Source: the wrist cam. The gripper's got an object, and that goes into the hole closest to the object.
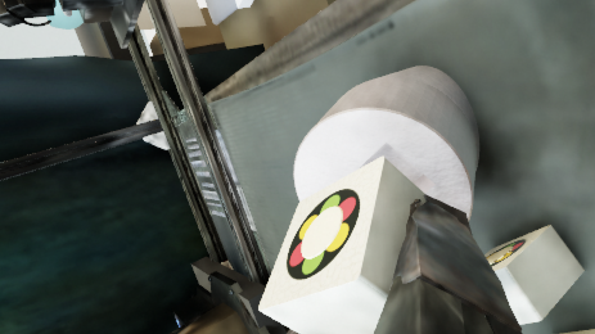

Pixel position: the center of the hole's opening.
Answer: [377, 194]

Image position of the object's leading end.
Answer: [362, 200]

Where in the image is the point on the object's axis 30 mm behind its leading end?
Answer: [340, 290]

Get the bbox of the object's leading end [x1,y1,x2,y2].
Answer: [299, 154, 433, 235]

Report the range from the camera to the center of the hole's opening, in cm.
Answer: 16.2 cm

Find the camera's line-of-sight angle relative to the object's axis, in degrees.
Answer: 52°

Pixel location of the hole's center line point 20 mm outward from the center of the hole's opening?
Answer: [364, 224]

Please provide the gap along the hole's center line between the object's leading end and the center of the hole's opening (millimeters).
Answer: 33.4 mm

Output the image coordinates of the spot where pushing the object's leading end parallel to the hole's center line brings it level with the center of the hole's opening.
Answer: [386, 150]

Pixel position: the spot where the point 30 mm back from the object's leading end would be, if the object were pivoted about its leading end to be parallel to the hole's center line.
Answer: [329, 268]

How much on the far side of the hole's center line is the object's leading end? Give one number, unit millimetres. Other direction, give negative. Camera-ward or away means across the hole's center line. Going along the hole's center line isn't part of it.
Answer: -20.4

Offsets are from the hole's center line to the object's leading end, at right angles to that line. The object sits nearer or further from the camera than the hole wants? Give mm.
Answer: Nearer, 20.4 mm.

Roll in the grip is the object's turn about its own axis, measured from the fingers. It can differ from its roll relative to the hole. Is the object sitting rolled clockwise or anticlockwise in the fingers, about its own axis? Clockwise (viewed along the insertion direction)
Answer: Clockwise

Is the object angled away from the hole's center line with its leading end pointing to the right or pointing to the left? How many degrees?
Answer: Left, 9°

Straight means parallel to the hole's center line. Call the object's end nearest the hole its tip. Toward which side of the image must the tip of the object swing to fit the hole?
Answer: Right

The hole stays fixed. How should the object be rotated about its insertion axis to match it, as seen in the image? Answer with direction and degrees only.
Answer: counterclockwise 11 degrees

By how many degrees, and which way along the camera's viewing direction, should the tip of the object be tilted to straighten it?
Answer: 13° away from the camera

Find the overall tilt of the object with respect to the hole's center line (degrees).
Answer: 16°
